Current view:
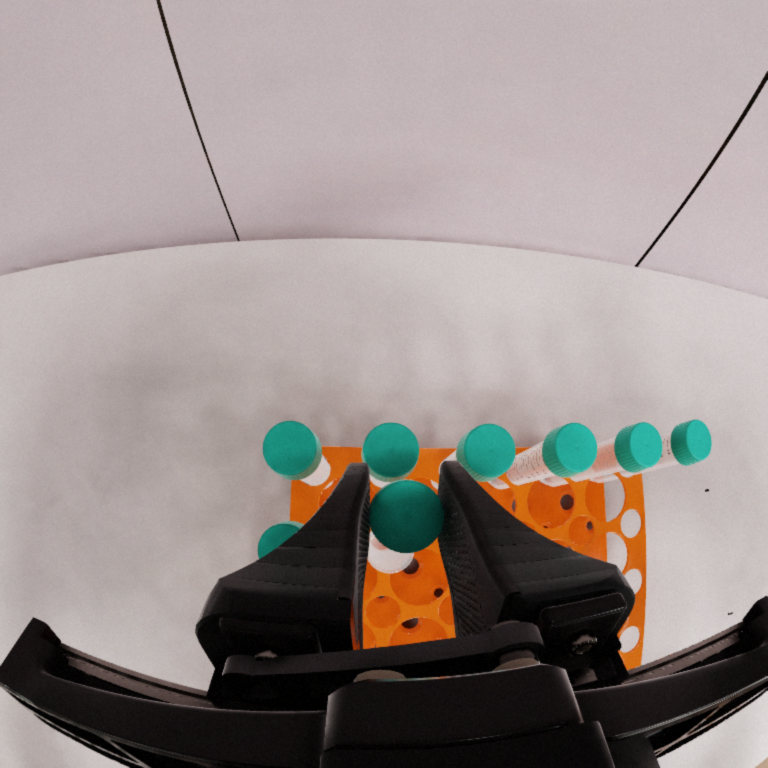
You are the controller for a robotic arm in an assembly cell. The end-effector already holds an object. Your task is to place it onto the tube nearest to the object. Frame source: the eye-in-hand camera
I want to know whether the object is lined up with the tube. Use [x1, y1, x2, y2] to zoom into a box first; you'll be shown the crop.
[310, 440, 490, 620]
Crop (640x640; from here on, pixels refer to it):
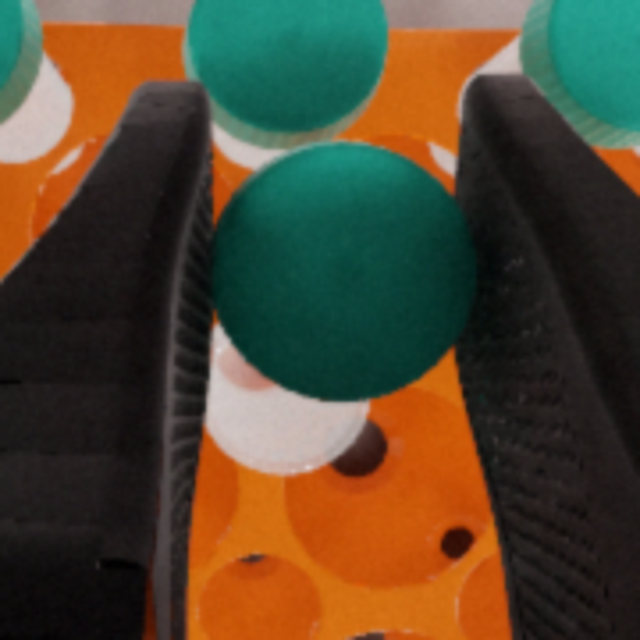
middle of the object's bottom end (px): (338, 268)
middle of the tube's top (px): (284, 391)
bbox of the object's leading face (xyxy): [208, 141, 466, 395]
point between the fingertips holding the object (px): (332, 158)
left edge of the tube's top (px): (197, 391)
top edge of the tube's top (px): (284, 306)
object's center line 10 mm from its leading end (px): (345, 272)
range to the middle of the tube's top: 13.6 cm
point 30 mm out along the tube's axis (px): (304, 423)
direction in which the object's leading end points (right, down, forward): [0.00, 0.30, 0.95]
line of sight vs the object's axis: 3°

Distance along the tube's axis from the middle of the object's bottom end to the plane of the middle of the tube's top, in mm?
Hard to tell when looking along the axis: roughly 14 to 29 mm. A side view would settle it.
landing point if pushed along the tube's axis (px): (319, 270)

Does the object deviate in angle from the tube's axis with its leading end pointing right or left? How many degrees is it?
right, 2°

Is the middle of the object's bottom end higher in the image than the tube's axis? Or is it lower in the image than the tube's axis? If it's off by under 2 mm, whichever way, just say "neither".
higher

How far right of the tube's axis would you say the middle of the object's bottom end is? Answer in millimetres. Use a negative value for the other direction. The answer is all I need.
+3.4

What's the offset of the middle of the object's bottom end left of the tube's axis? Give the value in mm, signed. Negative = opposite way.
-3.4

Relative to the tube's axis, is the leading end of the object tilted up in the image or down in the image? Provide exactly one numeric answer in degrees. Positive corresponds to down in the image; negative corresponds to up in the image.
-2
